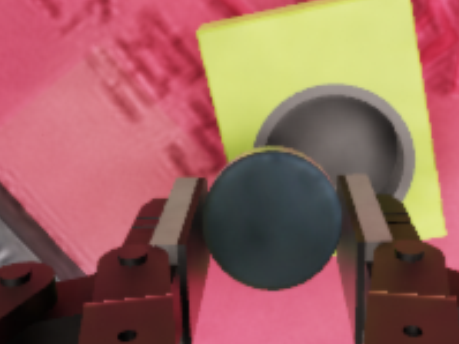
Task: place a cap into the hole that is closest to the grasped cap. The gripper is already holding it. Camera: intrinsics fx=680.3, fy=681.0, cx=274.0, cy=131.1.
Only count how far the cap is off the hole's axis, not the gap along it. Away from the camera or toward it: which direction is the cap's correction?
Toward the camera.
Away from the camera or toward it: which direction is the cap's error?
Away from the camera.
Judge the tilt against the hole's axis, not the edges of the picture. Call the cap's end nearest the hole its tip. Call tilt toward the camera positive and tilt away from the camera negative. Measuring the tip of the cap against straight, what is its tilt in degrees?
-15°
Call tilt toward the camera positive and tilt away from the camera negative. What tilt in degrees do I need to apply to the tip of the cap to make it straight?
+15°
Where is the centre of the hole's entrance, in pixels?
(333, 163)
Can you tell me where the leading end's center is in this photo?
(272, 211)
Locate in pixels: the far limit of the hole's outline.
(336, 228)
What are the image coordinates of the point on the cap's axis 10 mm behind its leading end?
(272, 217)
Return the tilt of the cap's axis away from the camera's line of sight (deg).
7
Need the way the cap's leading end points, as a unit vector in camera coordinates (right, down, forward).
[0.00, -0.01, 1.00]
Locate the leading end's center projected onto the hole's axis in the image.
(336, 177)
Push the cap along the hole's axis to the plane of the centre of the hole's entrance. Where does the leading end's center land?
(273, 195)
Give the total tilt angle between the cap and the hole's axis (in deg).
16
